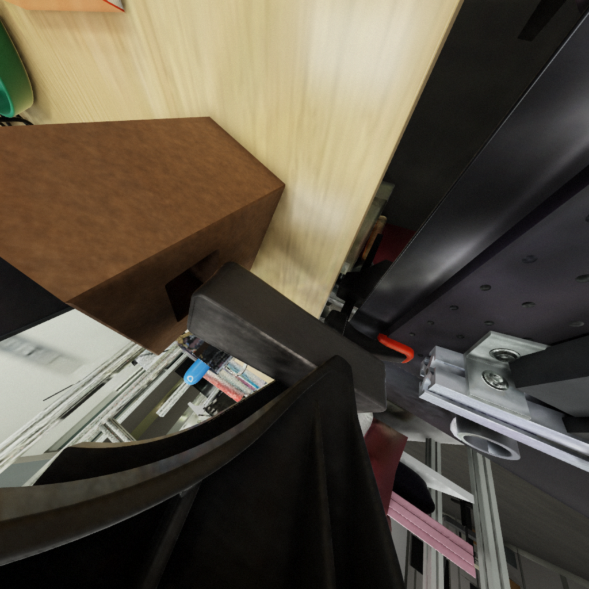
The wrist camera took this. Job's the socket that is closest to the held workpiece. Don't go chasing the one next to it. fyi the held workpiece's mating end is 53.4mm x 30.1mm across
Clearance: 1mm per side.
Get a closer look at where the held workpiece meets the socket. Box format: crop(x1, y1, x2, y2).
crop(50, 200, 410, 560)
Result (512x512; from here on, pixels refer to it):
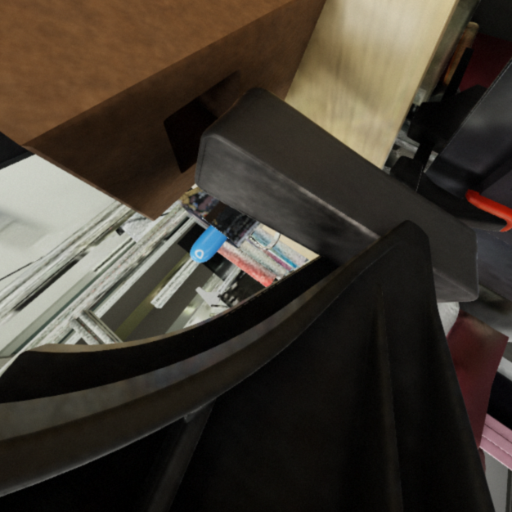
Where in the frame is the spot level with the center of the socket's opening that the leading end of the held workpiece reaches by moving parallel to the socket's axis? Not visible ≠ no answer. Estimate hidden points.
[210, 129]
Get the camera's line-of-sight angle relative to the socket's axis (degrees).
71.1
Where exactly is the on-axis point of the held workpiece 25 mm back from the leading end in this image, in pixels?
[269, 166]
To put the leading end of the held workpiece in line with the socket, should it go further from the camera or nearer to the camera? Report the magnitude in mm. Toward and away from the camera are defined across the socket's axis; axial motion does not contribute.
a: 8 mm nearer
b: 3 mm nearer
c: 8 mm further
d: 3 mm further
b
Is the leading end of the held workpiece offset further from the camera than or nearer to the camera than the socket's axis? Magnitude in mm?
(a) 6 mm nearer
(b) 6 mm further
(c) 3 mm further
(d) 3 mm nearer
c
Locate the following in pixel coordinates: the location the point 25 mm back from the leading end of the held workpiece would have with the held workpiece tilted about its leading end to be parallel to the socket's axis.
[265, 171]
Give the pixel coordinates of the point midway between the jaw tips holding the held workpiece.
[379, 236]
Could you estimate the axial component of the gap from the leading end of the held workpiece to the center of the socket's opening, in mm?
4
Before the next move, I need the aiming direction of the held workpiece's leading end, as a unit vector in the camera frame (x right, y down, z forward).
[-0.81, -0.56, -0.17]
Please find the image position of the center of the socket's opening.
[208, 128]
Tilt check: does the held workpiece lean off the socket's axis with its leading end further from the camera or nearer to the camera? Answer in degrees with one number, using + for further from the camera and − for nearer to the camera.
-3.4
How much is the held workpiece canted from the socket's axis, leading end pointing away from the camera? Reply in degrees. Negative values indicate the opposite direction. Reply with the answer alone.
-3.4
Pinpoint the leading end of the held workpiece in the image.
[218, 135]
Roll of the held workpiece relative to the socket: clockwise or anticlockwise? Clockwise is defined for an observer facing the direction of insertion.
Clockwise
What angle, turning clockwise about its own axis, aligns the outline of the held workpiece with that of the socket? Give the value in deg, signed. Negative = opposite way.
-9.0
